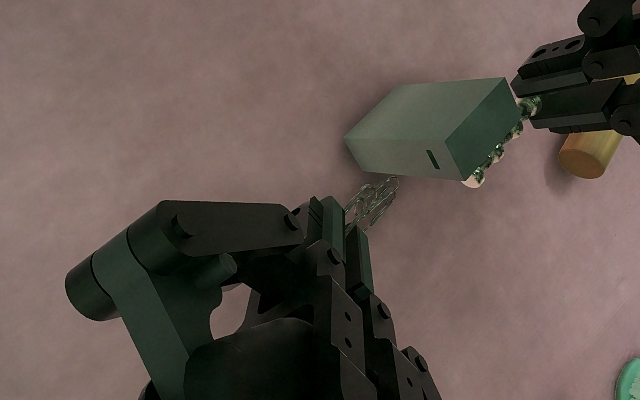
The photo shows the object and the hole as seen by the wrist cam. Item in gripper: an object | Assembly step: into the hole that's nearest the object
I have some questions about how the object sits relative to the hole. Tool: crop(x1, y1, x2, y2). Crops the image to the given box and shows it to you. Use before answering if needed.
crop(280, 90, 460, 270)
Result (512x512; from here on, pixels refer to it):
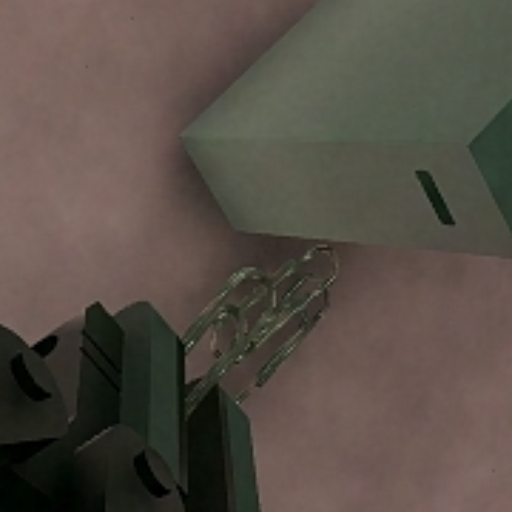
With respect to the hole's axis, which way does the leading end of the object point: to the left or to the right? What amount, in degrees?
left, 4 degrees
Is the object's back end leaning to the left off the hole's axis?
no
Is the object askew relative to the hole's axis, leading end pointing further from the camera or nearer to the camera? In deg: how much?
nearer, 1 degree
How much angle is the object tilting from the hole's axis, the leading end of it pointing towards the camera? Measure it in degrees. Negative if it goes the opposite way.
1
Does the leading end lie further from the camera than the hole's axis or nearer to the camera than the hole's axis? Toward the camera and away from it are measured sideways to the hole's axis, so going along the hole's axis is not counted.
nearer
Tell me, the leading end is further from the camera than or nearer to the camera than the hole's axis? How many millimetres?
nearer, 3.2 mm
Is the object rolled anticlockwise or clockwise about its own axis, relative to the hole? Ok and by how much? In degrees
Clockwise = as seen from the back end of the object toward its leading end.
anticlockwise, 4 degrees
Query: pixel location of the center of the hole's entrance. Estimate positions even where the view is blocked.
[435, 198]
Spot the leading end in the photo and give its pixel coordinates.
[267, 277]
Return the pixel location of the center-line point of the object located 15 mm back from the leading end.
[196, 364]
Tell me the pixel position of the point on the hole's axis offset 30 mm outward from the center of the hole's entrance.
[294, 348]
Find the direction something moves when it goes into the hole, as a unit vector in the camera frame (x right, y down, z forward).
[0.66, -0.65, 0.38]
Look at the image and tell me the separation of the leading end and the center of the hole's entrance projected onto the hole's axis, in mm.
26.9 mm
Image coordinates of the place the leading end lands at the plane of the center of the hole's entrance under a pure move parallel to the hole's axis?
[396, 144]
